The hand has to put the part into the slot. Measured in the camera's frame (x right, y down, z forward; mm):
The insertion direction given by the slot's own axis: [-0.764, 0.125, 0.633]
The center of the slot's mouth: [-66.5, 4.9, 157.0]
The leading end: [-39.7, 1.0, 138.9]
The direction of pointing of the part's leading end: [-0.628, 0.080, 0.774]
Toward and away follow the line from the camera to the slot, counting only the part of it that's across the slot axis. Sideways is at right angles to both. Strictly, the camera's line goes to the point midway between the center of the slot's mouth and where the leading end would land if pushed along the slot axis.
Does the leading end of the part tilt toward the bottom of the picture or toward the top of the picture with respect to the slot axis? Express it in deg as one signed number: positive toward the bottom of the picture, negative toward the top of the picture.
-1
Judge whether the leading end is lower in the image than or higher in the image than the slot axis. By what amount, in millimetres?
1 mm lower
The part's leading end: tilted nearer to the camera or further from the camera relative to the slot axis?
further
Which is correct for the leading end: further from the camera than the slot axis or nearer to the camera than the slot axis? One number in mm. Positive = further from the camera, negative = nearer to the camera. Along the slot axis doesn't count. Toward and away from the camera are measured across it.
3
